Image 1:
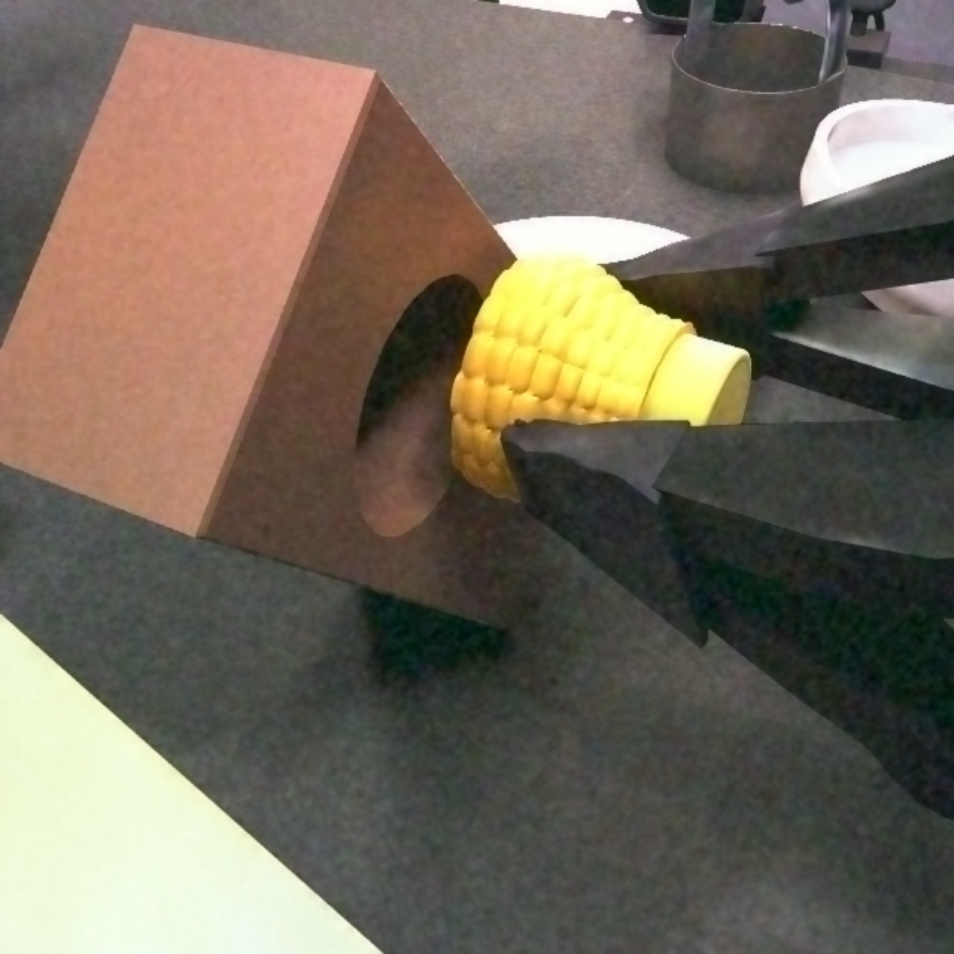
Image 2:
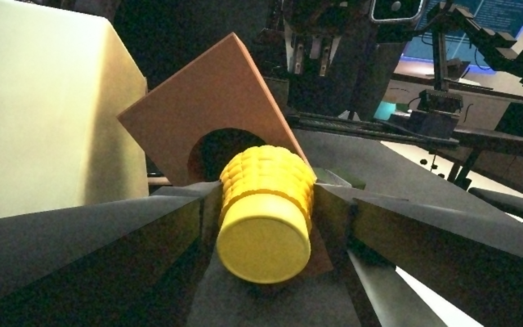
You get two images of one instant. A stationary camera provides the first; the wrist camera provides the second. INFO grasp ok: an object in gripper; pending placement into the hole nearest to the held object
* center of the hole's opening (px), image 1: [427, 408]
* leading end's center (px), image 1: [505, 367]
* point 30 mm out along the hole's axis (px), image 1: [610, 464]
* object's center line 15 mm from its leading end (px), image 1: [591, 394]
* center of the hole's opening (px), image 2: [232, 172]
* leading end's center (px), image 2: [267, 186]
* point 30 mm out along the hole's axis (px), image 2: [217, 213]
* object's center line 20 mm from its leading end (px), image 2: [265, 215]
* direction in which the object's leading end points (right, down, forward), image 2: [0.06, -0.40, 0.91]
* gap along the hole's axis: 0.005 m
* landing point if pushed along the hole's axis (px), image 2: [267, 180]
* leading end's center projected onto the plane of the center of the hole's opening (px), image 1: [476, 359]
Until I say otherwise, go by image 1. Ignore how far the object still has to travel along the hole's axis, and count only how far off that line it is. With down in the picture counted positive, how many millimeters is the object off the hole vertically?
-9 mm
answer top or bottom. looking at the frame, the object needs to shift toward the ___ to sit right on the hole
bottom
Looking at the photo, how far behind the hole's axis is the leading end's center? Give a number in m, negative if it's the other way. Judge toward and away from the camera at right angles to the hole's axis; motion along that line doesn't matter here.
0.013
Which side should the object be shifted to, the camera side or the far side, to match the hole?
The camera side, 13 mm.
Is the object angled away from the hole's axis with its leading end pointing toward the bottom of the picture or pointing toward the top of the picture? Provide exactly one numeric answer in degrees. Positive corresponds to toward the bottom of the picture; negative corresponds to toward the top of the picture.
-1
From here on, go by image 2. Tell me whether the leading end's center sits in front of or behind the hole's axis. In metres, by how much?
0.000 m
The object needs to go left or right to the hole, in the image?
Left
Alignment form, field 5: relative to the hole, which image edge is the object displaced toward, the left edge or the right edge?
Right edge
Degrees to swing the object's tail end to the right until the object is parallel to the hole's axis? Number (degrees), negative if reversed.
1
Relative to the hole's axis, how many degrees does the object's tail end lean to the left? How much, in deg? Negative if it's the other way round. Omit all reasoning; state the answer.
1
